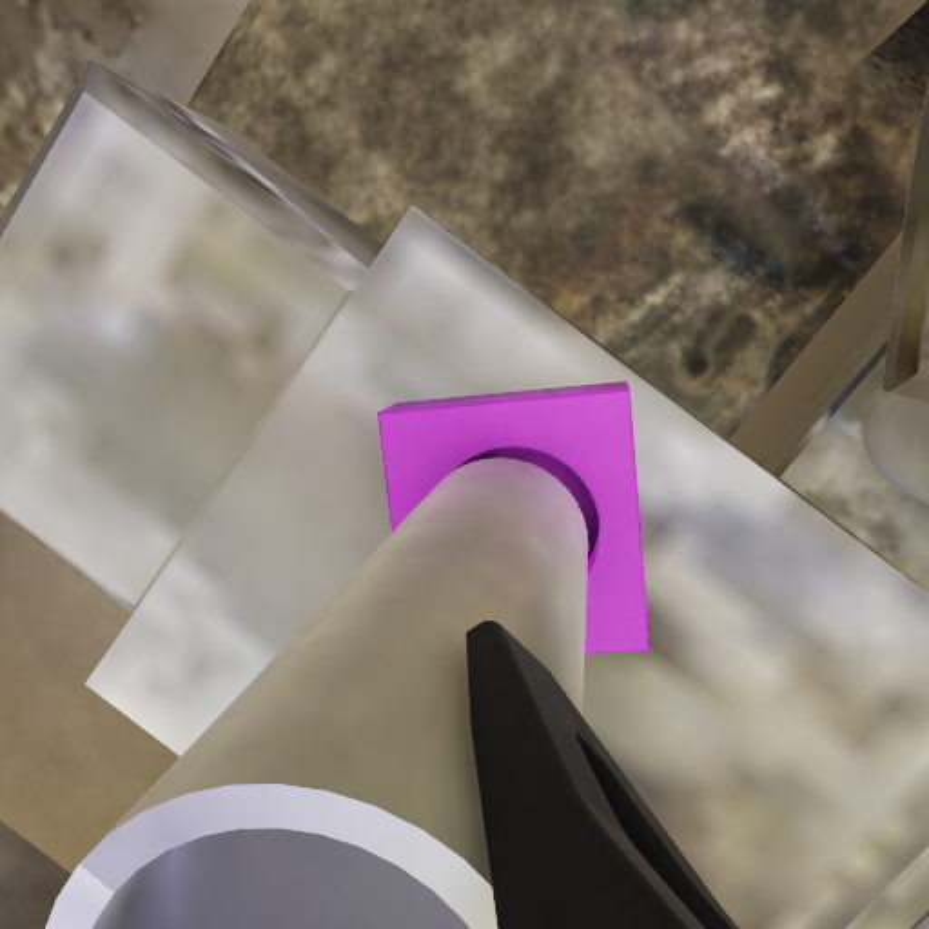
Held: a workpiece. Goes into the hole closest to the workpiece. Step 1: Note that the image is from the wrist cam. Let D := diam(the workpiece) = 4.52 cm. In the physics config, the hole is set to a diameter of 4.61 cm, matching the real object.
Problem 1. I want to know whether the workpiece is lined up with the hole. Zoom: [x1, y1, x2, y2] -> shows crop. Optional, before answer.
[240, 359, 810, 929]
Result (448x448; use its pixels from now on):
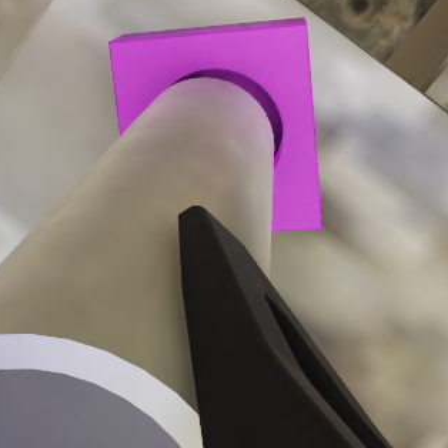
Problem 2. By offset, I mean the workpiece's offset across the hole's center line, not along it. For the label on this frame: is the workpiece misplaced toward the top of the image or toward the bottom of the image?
Bottom
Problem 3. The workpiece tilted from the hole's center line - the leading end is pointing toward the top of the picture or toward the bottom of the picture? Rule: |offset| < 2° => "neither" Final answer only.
neither
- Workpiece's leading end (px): (205, 144)
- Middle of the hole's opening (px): (215, 134)
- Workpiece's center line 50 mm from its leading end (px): (186, 191)
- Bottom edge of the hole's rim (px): (215, 199)
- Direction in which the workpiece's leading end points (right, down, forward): [0.14, -0.16, 0.98]
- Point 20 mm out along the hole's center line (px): (210, 149)
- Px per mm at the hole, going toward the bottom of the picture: 2.8
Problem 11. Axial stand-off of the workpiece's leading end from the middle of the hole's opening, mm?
Hard to tell from nearly end-on: probably 0 to 21 mm. A look from the side would help.
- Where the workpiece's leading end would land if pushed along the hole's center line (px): (208, 138)
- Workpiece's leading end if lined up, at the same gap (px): (213, 141)
